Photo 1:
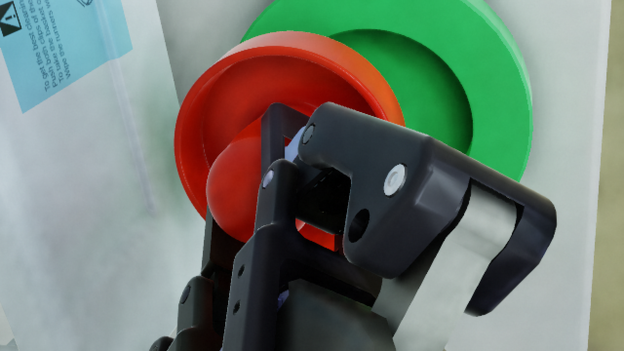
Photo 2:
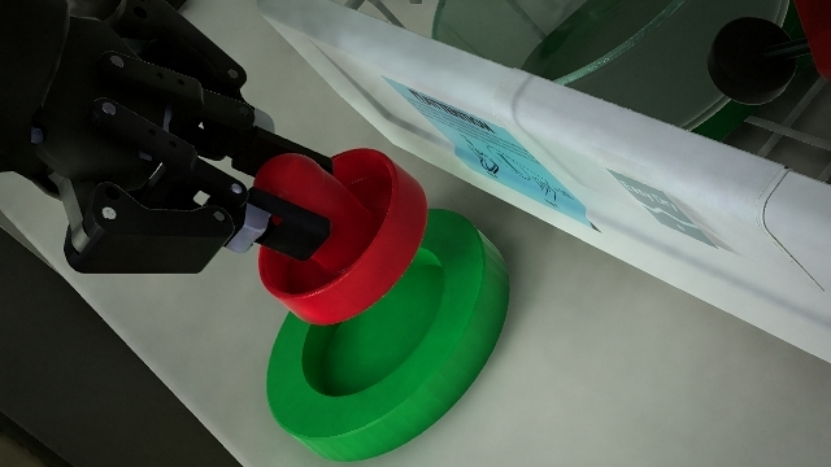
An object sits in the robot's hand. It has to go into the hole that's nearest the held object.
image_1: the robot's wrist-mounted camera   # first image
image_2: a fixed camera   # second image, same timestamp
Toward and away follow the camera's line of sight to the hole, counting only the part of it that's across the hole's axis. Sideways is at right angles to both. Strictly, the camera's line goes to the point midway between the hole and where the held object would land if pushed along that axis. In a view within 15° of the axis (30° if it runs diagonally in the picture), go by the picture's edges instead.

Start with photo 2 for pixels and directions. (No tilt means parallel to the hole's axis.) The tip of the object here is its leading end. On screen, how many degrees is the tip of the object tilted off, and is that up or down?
2°, up

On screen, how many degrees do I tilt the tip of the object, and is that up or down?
2°, down

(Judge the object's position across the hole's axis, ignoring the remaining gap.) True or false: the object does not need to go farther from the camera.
False

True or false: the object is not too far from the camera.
True

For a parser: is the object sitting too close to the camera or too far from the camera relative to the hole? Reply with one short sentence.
It is too close to the camera.

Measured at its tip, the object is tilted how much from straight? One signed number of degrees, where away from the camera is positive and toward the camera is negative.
+3°

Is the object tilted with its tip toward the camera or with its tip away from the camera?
It's tilted 3° with its tip away from the camera.

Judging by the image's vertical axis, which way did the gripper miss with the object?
Up
